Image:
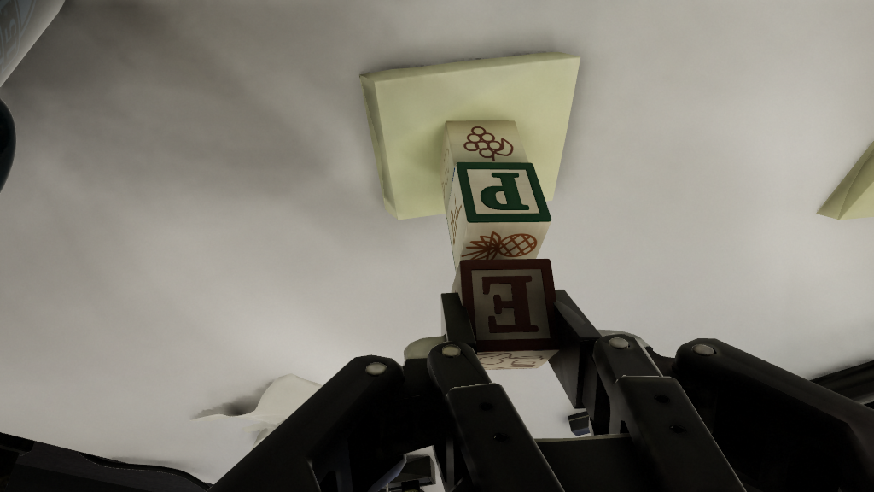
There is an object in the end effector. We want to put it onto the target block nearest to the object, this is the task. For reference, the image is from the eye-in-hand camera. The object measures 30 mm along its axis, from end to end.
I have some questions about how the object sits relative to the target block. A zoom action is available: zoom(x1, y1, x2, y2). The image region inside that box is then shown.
zoom(350, 200, 610, 460)
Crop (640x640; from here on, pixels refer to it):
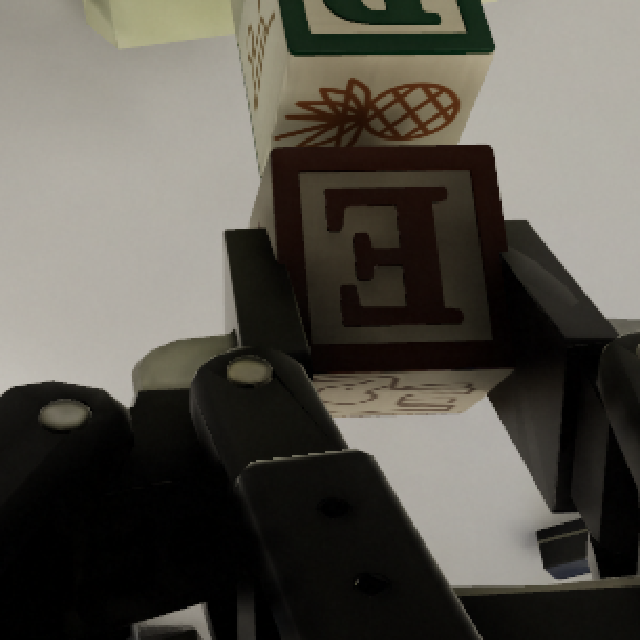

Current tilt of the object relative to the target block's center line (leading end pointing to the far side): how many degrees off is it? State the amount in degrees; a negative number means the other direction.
-14

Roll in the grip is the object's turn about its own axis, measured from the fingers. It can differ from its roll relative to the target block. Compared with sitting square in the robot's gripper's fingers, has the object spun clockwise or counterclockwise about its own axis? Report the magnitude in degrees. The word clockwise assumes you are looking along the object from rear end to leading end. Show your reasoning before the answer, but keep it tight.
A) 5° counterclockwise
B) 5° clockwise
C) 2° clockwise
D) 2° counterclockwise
Across its leading end, its midline runs from (257, 186) to (465, 183)
Square in the fingers, that would run from (257, 188) to (466, 182)
So it's rolled about 2° clockwise
Final answer: C

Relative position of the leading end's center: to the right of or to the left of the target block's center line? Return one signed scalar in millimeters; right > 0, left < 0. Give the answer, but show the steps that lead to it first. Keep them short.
Leading end at (362, 185), target block at (373, 119)
Gap along the axis ≈ 10.9 mm
Pushed straight on, it lands at (348, 125)
Its miss has a component of 25.4 px left
Scale that way ≈ 6.92 px/mm
Offset = 25.4 / 6.92 = 3.7 mm
Final answer: -3.7

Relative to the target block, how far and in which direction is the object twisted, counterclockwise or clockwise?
It's twisted 3° counterclockwise.

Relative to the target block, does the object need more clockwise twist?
Yes.

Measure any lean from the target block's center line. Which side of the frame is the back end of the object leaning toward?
Left

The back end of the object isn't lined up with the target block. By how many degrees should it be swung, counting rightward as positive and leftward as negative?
+7°

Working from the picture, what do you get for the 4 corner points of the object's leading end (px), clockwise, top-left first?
(269, 146), (493, 143), (440, 218), (247, 221)

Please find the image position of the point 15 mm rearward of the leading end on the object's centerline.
(372, 288)

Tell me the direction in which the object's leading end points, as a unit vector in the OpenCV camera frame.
[-0.04, -0.91, 0.41]
